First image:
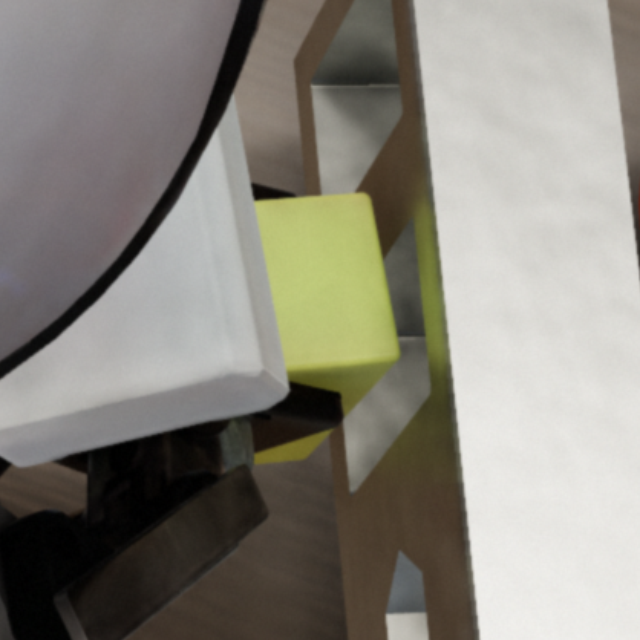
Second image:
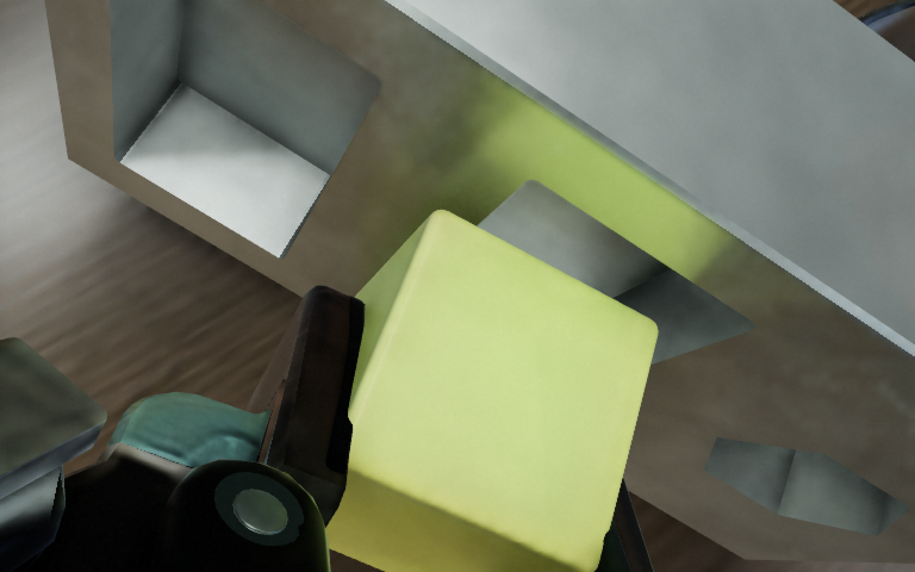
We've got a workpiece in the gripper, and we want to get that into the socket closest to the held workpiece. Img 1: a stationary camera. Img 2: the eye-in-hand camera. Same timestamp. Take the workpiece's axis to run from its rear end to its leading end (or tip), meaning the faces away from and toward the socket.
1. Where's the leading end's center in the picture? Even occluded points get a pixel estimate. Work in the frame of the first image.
(339, 330)
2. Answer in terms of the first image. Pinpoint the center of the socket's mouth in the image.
(380, 361)
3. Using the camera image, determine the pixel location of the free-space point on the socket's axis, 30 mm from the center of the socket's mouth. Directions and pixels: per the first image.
(208, 365)
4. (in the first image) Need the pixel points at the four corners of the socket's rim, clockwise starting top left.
(413, 214), (431, 392), (350, 498), (334, 333)
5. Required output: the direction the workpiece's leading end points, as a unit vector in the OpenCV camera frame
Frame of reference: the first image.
[0.95, -0.10, 0.30]
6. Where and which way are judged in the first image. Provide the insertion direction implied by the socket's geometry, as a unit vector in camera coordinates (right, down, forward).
[0.97, -0.02, 0.23]
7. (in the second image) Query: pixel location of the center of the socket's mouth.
(529, 320)
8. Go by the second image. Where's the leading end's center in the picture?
(452, 333)
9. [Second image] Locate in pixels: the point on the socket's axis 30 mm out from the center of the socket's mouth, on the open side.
(436, 520)
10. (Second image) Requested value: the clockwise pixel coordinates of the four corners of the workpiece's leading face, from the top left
(437, 201), (664, 322), (462, 413), (308, 340)
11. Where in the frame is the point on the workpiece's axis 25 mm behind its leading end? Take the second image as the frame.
(390, 502)
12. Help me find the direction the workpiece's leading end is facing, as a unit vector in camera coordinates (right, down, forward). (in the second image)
[0.32, -0.84, 0.43]
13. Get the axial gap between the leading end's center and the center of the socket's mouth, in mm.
5 mm
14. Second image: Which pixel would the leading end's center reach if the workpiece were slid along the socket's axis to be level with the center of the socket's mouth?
(468, 302)
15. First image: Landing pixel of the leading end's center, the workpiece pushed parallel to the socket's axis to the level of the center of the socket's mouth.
(369, 329)
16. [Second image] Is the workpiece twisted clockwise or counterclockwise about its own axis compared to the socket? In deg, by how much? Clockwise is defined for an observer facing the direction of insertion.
Clockwise, 1°
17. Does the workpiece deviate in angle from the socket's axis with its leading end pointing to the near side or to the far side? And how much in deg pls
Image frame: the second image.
Far side, 1°
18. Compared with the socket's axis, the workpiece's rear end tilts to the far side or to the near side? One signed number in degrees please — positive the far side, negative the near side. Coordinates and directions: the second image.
-1
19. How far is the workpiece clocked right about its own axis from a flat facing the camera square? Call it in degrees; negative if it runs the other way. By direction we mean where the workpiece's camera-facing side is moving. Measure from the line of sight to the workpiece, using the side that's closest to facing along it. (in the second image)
16
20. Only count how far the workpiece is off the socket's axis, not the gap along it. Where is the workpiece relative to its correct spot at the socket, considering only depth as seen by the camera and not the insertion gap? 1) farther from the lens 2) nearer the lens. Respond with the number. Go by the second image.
1
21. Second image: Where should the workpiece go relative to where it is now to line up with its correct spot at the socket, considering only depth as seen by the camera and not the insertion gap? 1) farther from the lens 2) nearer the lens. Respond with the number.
2
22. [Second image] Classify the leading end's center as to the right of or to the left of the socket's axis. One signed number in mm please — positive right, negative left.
-9
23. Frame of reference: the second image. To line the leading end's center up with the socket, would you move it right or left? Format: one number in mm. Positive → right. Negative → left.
9
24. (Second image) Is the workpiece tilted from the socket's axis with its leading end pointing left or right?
Left
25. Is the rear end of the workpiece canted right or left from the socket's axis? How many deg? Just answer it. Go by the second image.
Right, 6°
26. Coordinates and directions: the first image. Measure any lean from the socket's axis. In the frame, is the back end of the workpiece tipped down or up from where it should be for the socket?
down
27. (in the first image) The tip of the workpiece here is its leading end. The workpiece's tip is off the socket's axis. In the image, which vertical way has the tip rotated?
Up
